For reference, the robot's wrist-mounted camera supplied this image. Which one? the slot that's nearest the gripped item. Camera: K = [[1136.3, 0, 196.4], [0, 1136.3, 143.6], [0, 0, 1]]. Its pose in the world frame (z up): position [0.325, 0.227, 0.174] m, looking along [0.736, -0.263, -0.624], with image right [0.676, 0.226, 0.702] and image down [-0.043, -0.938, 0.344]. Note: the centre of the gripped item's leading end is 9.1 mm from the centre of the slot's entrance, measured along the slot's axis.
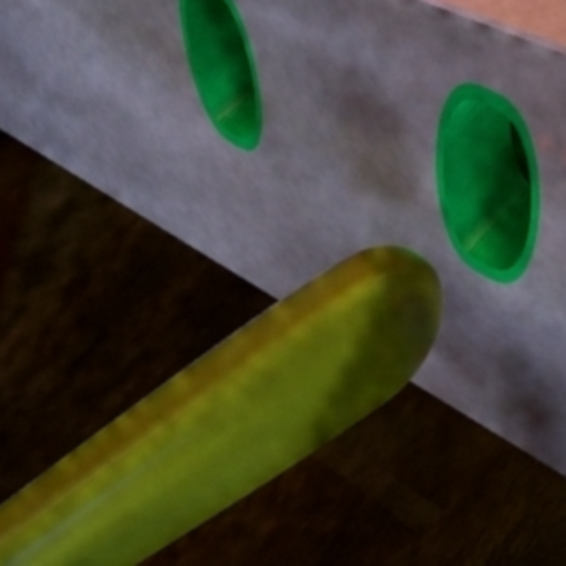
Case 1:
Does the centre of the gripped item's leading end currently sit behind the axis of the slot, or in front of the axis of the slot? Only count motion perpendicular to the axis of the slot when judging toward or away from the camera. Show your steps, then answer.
Leading end at [436, 285], slot at [485, 189]
Gap along the axis ≈ 9.1 mm
Pushed straight in, it lands at [483, 234]
Its miss has a component of 35.0 px away from the viewer
Scale that way ≈ 5.11 px/mm
Offset = 35.0 / 5.11 = 6.8 mm
Answer: behind

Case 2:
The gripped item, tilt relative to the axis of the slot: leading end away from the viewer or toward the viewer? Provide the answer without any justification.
toward

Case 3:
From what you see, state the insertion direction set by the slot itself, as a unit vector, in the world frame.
[0.81, 0.58, 0.00]

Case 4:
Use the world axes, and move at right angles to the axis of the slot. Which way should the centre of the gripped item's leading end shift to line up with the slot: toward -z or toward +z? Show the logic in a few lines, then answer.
Move to the right ≈ -3.1 mm, along [0.29, -0.41, 0.87]
Move away from the viewer ≈ -6.8 mm, along [0.50, -0.71, -0.50]
z: -3.1 × 0.87 + -6.8 × -0.5 = 0.7 mm
Answer: +z

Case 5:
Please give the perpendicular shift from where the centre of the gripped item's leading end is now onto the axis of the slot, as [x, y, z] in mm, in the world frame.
[-4.3, 6.1, 0.7]

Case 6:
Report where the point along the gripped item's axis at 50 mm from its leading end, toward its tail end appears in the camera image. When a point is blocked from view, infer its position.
[43, 548]

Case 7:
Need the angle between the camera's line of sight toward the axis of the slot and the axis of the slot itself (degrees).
55°

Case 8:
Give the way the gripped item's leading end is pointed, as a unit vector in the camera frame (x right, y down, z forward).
[0.83, -0.48, 0.27]
